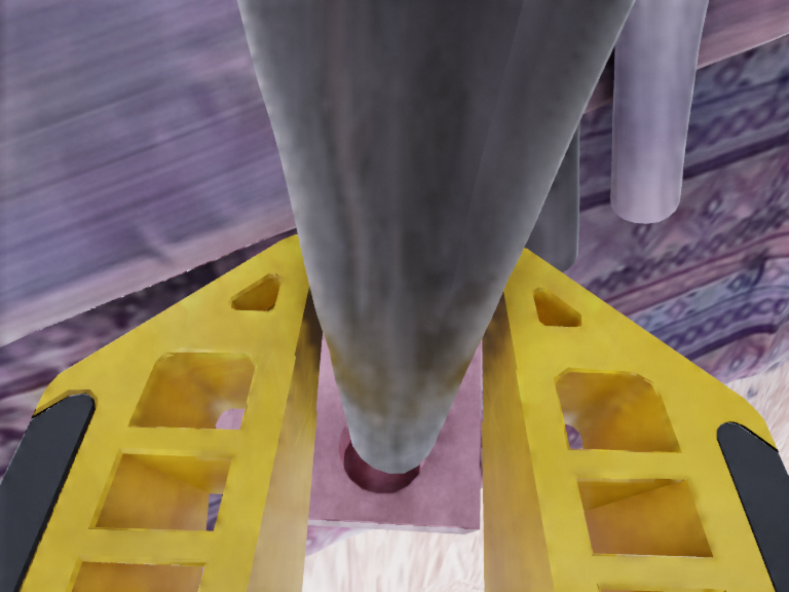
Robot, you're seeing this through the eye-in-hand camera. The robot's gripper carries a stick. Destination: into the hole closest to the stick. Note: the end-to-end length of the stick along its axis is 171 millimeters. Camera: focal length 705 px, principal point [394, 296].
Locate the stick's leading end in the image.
[393, 429]
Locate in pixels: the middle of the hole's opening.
[382, 448]
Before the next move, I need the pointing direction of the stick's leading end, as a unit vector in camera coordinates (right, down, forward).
[-0.02, 0.35, 0.94]
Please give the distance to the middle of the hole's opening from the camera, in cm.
19.3 cm
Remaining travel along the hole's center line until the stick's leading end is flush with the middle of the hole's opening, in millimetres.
Can't tell exactly when looking along the axis: roughly 0 to 20 mm. A side view would help.
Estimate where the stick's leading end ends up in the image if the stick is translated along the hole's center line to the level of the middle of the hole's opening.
[392, 437]
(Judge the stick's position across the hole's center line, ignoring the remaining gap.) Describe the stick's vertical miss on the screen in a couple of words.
Too far up
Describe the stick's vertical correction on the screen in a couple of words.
Move it down
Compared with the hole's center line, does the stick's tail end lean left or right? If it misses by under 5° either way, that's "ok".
ok
